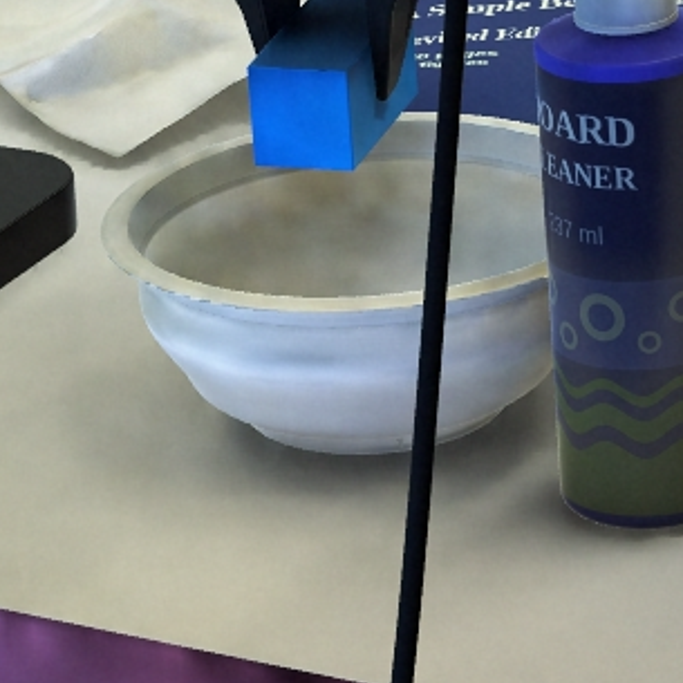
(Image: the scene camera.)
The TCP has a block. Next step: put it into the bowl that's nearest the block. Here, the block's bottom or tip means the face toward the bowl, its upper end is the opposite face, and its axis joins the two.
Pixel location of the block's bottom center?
[337, 129]

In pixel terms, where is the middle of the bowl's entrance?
[369, 208]

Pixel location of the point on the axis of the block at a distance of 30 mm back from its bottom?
[329, 30]

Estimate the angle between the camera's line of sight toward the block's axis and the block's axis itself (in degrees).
69°

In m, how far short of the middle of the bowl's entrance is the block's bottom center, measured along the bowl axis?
0.0311 m

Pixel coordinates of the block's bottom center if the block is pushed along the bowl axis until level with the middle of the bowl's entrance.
[344, 231]

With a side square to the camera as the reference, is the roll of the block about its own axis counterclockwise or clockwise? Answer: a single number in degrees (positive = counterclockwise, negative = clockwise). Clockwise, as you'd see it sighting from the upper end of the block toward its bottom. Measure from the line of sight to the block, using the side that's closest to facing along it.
-20

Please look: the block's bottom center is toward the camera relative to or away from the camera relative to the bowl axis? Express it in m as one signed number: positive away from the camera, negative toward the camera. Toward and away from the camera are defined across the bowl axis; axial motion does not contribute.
-0.0173

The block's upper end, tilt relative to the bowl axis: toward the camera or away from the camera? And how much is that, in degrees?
Toward, 1°
